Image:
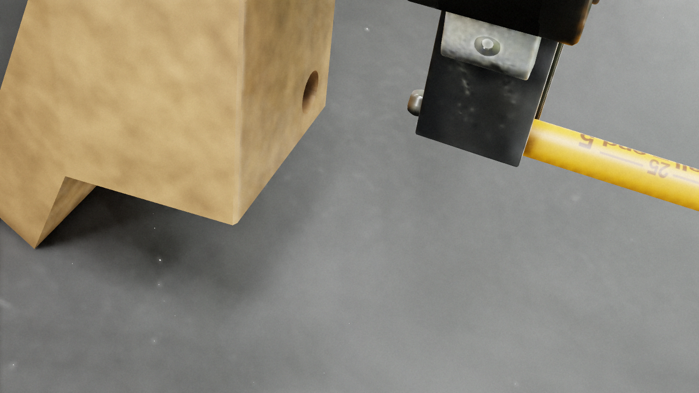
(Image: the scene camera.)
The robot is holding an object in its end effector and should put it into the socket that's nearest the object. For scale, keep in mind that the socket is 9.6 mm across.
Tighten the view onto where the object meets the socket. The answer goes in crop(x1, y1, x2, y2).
crop(270, 20, 430, 180)
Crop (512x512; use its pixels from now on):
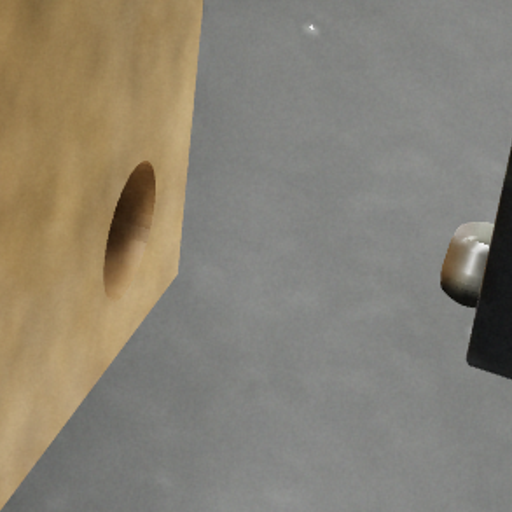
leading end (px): (449, 255)
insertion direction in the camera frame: [-0.94, -0.26, 0.21]
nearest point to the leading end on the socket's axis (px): (439, 310)
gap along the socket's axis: 21 mm

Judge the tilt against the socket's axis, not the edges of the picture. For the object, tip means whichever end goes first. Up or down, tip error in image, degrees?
Up 3°

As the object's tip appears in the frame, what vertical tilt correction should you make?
Tip tilted down
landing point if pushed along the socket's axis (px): (135, 177)
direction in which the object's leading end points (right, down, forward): [-0.93, -0.31, 0.17]

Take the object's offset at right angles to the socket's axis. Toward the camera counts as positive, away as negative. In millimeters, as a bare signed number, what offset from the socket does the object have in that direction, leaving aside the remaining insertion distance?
2
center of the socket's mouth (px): (129, 231)

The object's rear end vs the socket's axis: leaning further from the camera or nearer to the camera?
further
